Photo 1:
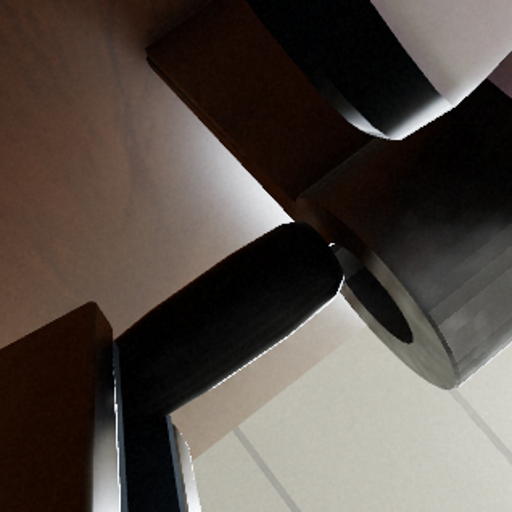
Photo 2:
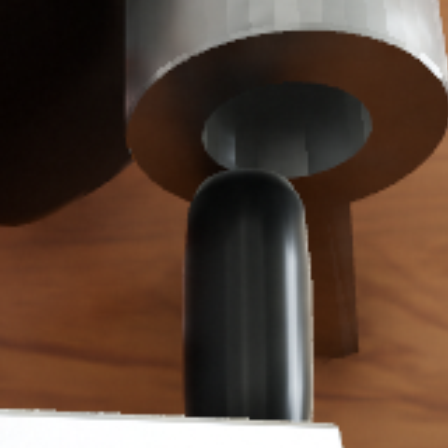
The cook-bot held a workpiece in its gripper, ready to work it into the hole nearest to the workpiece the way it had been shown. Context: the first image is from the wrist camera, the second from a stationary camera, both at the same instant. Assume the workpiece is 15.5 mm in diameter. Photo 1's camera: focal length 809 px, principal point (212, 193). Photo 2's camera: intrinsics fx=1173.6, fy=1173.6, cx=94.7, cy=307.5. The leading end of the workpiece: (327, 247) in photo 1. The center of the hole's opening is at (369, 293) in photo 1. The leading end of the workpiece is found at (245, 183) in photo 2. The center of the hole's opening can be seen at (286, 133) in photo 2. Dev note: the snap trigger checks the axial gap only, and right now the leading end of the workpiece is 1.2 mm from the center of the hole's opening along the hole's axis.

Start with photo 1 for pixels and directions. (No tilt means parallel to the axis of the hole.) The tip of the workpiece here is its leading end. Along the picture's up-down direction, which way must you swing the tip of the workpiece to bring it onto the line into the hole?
Upward
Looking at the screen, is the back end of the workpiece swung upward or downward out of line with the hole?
upward
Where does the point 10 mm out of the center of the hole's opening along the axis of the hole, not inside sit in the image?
(321, 331)
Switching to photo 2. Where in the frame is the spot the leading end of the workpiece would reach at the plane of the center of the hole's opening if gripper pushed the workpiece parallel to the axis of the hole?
(244, 175)
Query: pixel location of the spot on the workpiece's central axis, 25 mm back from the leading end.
(247, 367)
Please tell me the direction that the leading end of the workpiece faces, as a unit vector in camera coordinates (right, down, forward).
[0.04, -0.91, 0.40]
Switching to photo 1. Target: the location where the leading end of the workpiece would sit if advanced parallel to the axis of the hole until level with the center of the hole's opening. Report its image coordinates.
(333, 242)
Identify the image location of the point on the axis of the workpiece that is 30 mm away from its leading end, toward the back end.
(171, 356)
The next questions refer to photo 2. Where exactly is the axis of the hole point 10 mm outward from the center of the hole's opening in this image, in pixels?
(291, 204)
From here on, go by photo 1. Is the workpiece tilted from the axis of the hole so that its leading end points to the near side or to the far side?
Far side
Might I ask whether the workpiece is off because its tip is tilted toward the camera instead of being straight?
No
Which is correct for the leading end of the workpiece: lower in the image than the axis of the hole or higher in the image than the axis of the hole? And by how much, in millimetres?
Higher, 10 mm
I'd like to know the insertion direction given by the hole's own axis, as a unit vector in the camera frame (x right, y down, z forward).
[0.79, -0.59, 0.15]
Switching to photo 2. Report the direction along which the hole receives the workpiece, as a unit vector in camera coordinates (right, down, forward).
[0.01, -0.90, 0.44]
